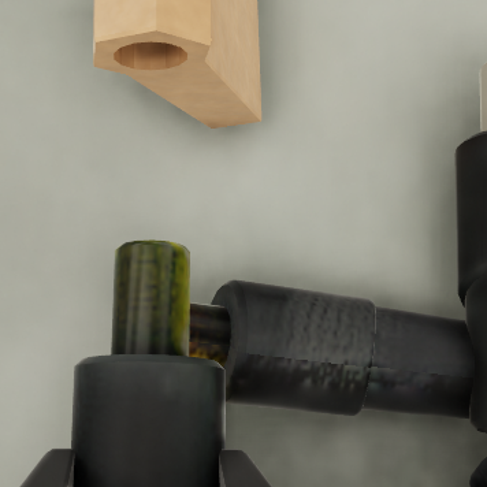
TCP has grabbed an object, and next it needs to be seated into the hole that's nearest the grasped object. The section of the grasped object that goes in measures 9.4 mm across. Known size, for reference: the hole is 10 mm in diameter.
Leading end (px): (152, 247)
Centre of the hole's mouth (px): (150, 56)
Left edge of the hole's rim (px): (112, 56)
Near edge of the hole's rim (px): (150, 41)
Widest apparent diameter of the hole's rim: 74 px
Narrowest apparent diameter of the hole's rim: 28 px
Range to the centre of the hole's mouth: 13.1 cm
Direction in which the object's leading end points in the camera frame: [0.02, -0.95, 0.30]
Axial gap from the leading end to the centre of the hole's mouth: 26 mm
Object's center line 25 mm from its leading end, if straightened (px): (153, 460)
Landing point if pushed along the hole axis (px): (151, 47)
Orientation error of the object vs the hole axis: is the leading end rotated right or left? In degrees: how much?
Right, 2°
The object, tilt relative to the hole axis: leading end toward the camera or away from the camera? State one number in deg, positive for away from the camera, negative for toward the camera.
2
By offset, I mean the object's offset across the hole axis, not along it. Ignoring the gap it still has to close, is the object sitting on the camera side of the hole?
Yes
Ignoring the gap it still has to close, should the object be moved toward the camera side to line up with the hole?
No
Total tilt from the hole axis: 2°
